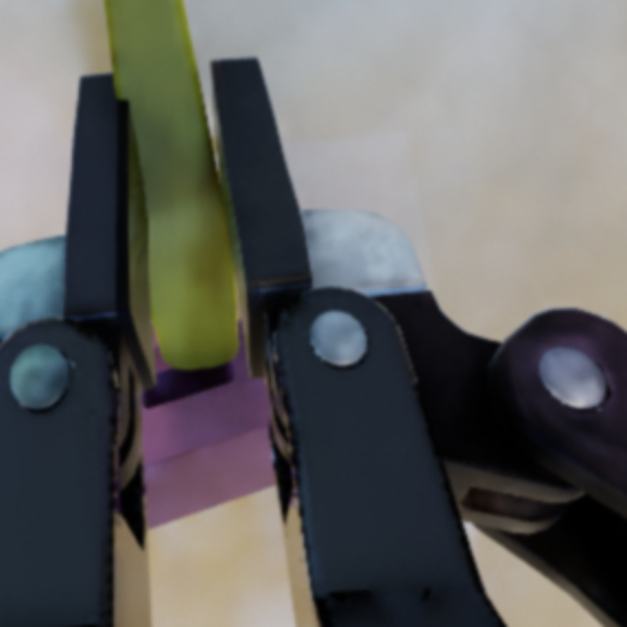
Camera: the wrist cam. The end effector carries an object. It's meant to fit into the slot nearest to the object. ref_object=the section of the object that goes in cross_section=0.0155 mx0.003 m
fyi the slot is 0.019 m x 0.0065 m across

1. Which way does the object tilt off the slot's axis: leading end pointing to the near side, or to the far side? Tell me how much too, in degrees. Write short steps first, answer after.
Leading end at x=202, y=363
50 mm back along its center line: x=172, y=162
If it were straight, that would be at x=171, y=176
The difference has a component of 14.5 px to the far side
At about 4.81 px/mm, that's 14.5 / 4.81 = 3.0 mm
Its tail end leans asin(3.0 / 50) = 3° that way, so its leading end points to the near side
Answer: near side, 3 degrees
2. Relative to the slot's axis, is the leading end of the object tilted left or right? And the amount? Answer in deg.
left, 1 degree
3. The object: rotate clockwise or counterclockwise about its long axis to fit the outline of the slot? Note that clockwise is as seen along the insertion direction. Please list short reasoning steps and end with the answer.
Across its leading end, its midline runs from x=172, y=367 to x=231, y=360
Matched to the slot, that would run from x=173, y=372 to x=230, y=355
So it's rolled about 11° clockwise
Answer: counterclockwise
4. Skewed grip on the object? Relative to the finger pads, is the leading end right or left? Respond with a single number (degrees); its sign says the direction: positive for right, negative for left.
0
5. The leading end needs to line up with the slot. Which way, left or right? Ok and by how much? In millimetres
left, 3.6 mm
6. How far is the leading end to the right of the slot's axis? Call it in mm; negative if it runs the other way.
3.6
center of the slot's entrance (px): x=186, y=380
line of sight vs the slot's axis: 29 degrees
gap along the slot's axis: 5.7 mm
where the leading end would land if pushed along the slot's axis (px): x=204, y=379
